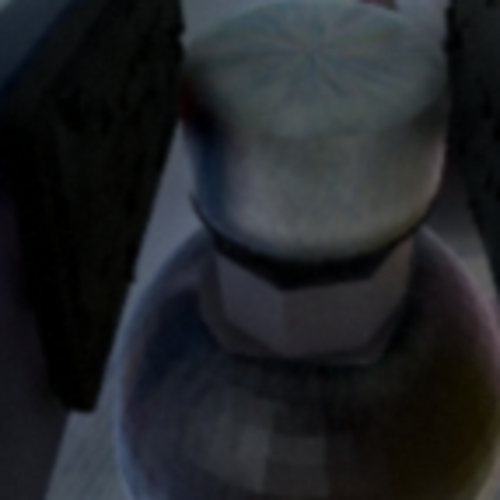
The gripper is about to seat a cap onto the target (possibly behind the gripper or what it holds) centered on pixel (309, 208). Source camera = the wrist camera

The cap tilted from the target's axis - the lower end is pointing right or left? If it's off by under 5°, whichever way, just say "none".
none
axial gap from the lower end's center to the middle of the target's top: 0.0023 m
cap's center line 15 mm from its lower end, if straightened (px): (311, 82)
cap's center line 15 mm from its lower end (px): (313, 76)
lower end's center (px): (312, 175)

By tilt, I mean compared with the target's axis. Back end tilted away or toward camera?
away

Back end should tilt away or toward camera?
toward

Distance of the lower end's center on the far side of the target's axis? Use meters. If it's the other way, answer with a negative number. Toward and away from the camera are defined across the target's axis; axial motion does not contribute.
0.0036

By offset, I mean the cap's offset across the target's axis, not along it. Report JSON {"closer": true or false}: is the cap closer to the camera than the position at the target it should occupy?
{"closer": false}
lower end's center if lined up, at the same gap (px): (309, 195)
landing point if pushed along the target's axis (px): (313, 188)
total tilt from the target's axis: 5°
